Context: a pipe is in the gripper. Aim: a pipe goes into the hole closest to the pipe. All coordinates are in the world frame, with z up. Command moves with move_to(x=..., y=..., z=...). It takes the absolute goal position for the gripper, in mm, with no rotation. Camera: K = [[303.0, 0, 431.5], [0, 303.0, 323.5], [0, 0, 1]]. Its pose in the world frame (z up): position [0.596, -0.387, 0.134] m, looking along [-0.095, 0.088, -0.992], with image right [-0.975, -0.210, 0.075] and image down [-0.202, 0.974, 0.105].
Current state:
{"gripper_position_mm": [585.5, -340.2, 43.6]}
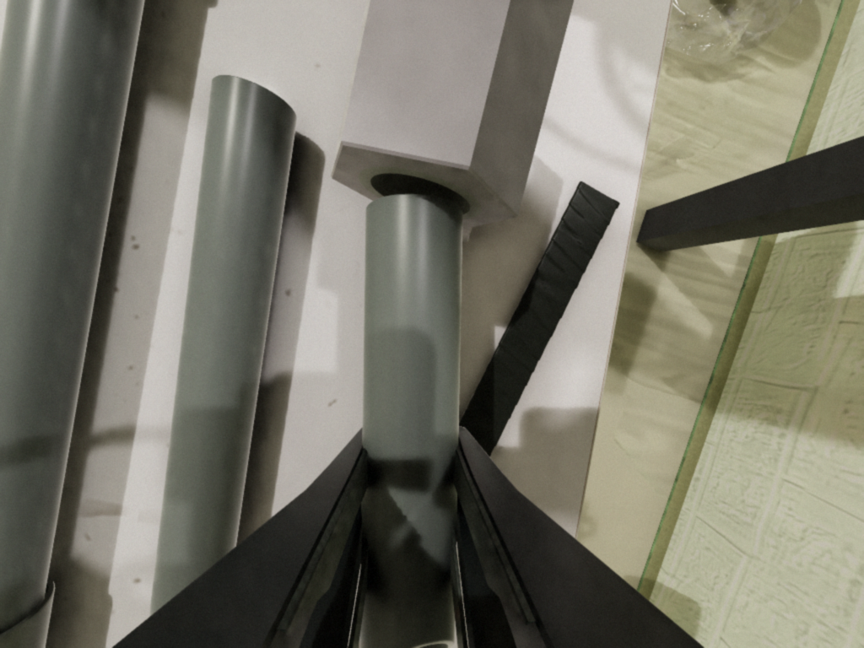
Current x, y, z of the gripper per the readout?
[585.5, -340.2, 43.6]

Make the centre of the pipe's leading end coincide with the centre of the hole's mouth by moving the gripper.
move_to(x=584.7, y=-344.7, z=43.8)
